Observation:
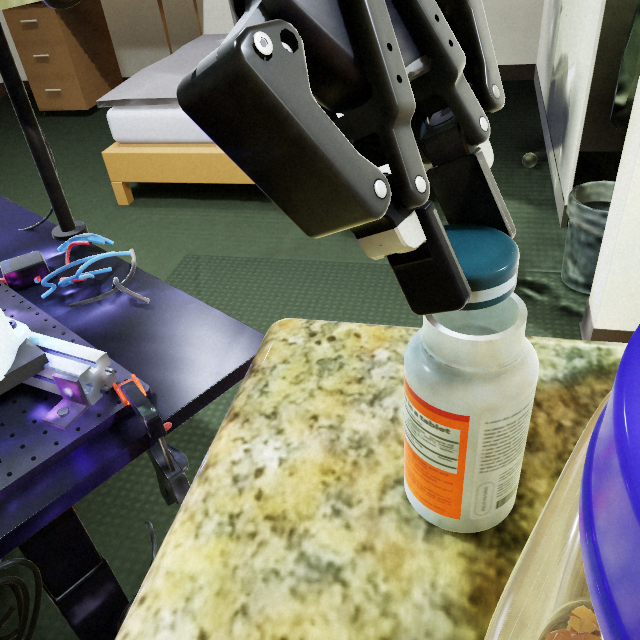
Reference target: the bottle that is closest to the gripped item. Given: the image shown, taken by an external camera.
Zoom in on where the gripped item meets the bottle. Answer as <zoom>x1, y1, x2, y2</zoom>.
<zoom>290, 180, 540, 430</zoom>
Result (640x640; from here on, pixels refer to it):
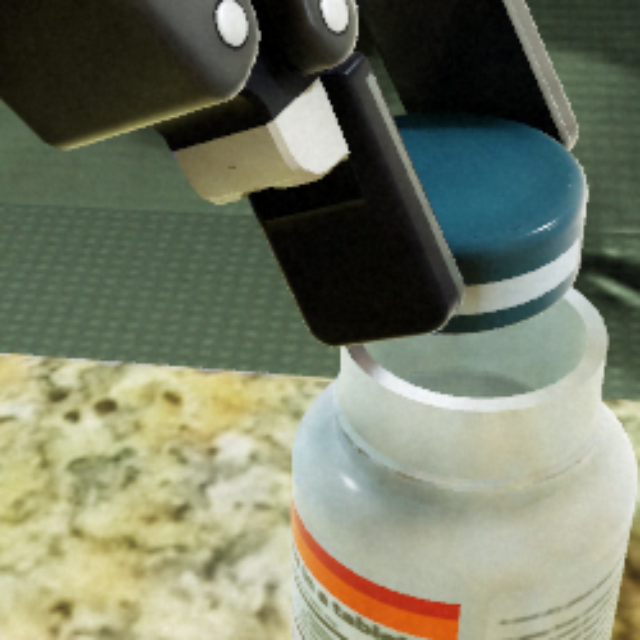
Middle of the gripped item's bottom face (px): [437, 257]
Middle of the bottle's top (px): [471, 329]
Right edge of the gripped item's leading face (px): [579, 263]
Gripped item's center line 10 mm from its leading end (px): [440, 197]
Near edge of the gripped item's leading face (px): [430, 336]
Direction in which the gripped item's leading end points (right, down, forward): [0.10, 0.80, 0.60]
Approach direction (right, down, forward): [0.09, 0.80, 0.60]
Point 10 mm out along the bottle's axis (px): [476, 270]
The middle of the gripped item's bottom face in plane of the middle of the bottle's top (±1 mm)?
No
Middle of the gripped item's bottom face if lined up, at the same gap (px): [474, 299]
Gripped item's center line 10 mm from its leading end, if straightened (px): [441, 197]
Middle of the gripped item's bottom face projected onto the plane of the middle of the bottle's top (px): [436, 286]
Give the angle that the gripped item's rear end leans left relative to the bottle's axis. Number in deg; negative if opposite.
1
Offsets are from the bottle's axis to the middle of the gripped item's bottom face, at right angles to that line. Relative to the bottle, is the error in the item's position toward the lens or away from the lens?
Away from the lens
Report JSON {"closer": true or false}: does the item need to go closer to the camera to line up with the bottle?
{"closer": true}
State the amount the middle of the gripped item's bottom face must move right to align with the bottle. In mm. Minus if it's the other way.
5
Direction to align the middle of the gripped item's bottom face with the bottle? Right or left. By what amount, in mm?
Right, 5 mm
